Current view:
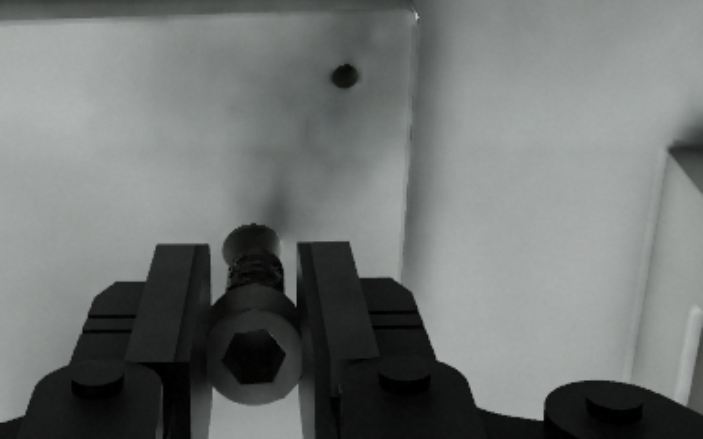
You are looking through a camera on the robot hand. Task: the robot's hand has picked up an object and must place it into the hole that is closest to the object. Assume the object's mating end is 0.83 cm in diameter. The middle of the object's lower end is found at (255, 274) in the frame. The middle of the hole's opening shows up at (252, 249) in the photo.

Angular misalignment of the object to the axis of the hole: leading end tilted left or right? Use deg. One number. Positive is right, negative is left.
+4
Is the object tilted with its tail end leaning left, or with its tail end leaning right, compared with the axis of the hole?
left
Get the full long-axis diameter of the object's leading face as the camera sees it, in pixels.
57 px
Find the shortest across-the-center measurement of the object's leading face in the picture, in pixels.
54 px
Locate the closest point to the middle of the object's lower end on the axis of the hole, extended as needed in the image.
(256, 275)
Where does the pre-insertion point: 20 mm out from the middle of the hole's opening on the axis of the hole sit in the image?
(264, 336)
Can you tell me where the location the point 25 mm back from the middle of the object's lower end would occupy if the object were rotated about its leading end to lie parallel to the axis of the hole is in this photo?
(272, 394)
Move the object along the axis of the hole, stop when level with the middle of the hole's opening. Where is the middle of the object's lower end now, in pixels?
(252, 247)
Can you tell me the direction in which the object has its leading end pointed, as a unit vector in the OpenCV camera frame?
[0.01, -0.13, 0.99]
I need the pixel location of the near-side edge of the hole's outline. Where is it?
(249, 225)
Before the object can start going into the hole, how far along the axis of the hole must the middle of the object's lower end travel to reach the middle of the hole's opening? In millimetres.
6.5 mm
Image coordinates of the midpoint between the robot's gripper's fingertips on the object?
(253, 336)
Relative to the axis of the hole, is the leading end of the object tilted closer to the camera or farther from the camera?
farther
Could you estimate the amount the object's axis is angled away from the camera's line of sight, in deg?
21°
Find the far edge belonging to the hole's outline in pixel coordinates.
(255, 273)
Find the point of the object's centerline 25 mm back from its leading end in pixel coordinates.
(253, 346)
